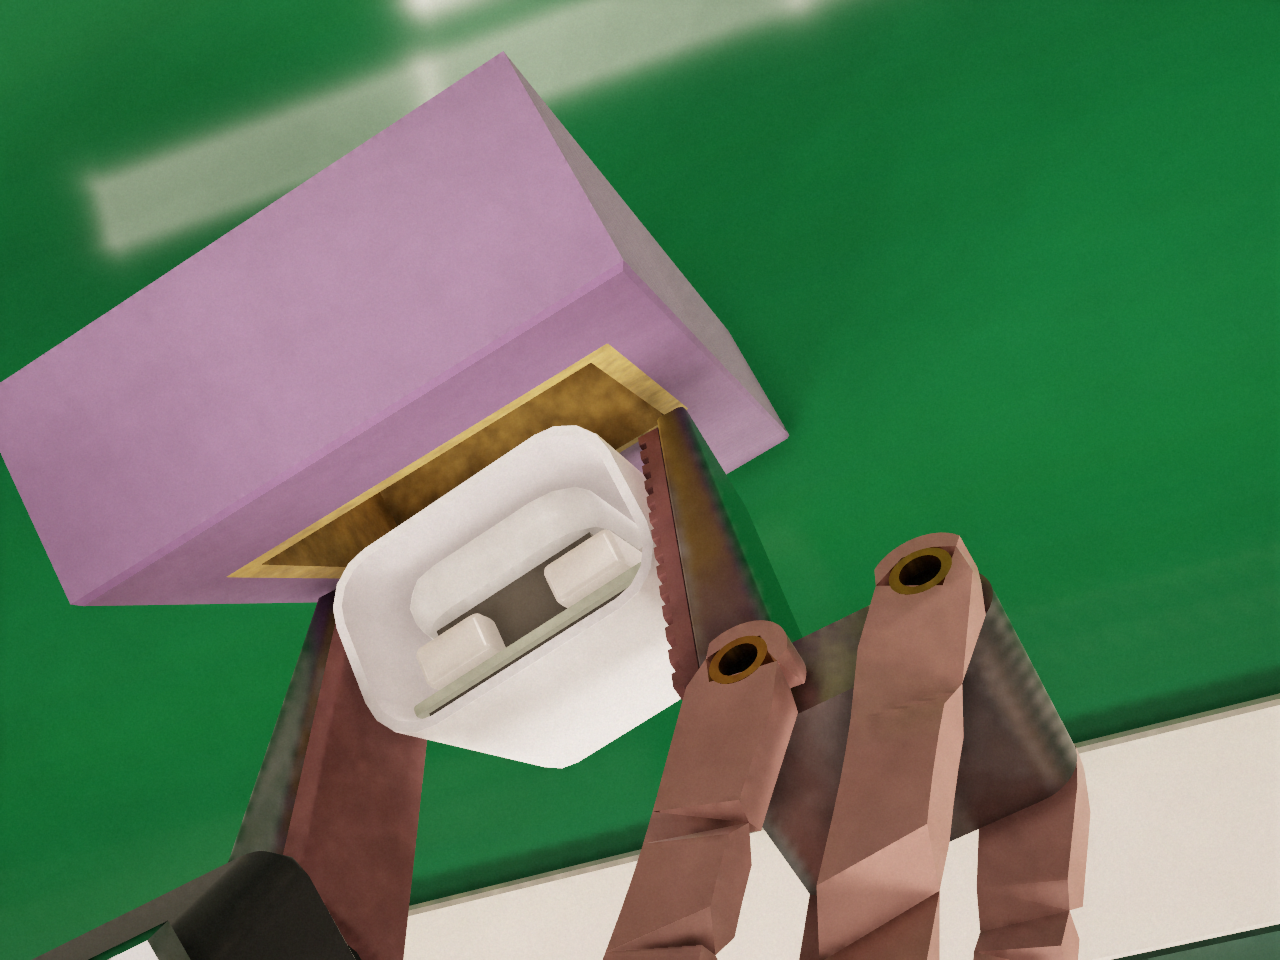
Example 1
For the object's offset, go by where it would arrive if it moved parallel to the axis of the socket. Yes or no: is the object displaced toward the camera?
No
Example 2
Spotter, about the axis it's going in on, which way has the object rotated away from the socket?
Counterclockwise
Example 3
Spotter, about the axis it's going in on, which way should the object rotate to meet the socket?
Clockwise
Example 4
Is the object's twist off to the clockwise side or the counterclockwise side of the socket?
counterclockwise
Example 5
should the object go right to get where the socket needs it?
no
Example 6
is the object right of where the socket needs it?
yes
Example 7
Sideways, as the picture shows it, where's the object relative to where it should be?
Too far right
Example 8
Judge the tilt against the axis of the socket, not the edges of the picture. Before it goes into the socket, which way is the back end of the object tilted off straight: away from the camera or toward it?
The back end is tilted 16° toward the camera.
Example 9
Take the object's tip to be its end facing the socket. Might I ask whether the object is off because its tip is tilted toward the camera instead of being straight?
No
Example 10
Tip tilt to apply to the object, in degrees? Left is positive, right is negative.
+2°
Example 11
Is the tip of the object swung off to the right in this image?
Yes.
